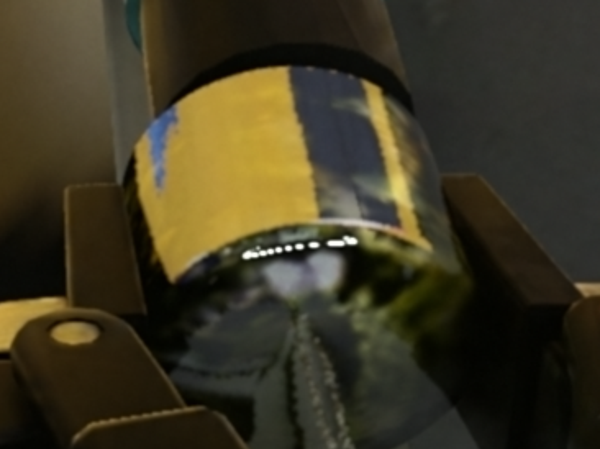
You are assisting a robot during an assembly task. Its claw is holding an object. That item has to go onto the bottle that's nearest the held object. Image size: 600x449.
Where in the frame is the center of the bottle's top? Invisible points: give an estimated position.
[284, 141]
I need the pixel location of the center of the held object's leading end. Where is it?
[275, 191]
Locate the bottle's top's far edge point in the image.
[300, 225]
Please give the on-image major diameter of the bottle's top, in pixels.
264
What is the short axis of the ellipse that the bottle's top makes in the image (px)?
180
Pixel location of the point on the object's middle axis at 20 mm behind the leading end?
[296, 304]
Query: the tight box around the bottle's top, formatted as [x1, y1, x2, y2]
[153, 43, 415, 226]
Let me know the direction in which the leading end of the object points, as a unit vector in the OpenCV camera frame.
[0.01, -0.65, 0.76]
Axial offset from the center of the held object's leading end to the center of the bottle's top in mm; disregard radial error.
8.0 mm
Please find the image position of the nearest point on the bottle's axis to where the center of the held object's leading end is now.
[293, 186]
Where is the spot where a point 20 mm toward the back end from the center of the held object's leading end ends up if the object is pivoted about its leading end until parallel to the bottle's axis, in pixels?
[299, 317]
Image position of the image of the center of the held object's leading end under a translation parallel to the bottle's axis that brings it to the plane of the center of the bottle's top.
[266, 146]
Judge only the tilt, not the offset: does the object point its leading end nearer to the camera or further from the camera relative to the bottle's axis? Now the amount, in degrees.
7 degrees further
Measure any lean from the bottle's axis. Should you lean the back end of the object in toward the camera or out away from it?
away
